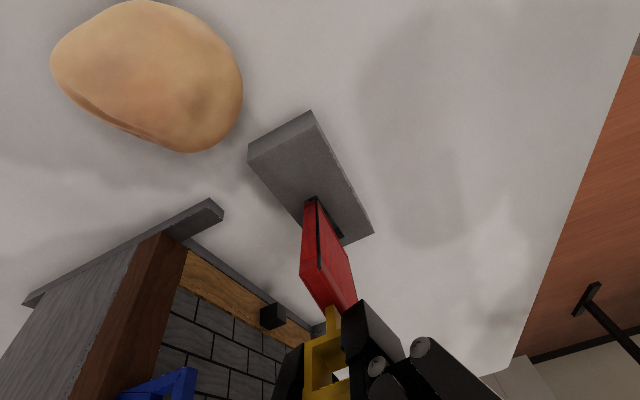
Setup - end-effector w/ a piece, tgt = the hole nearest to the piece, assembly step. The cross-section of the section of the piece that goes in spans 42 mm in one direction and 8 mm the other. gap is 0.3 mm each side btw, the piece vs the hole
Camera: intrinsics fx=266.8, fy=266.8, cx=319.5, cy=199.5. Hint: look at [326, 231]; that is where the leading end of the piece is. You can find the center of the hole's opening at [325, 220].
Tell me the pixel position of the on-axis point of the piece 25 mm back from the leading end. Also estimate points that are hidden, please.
[329, 253]
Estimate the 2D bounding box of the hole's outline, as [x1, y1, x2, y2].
[302, 195, 344, 242]
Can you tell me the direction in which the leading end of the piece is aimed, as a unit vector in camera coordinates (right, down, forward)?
[-0.03, -0.34, 0.94]
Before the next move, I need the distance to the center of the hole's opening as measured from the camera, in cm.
16.4 cm
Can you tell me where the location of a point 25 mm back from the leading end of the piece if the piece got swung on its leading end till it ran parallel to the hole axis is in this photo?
[335, 266]
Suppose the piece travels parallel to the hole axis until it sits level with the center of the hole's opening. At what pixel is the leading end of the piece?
[324, 220]
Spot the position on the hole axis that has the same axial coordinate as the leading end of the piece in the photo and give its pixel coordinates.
[328, 230]
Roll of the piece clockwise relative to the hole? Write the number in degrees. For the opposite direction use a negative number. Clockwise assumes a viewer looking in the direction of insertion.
1
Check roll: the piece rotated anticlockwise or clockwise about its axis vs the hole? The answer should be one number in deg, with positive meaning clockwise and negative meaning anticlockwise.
1
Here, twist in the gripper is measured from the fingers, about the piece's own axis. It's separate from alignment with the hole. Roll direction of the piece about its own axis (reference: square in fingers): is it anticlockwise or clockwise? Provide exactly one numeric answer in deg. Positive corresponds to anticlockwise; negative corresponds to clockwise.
-15
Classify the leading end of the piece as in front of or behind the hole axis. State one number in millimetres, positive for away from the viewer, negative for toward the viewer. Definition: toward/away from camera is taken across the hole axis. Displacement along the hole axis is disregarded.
-0.2
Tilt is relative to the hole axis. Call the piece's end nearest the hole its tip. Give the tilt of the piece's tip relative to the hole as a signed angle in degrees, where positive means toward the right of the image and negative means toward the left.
+3°
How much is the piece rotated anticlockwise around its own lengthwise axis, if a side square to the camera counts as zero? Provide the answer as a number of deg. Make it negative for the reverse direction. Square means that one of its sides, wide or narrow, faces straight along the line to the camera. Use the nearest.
20
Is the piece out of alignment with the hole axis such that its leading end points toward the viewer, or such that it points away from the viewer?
Away
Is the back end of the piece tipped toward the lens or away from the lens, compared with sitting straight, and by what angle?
Toward the lens, 22°
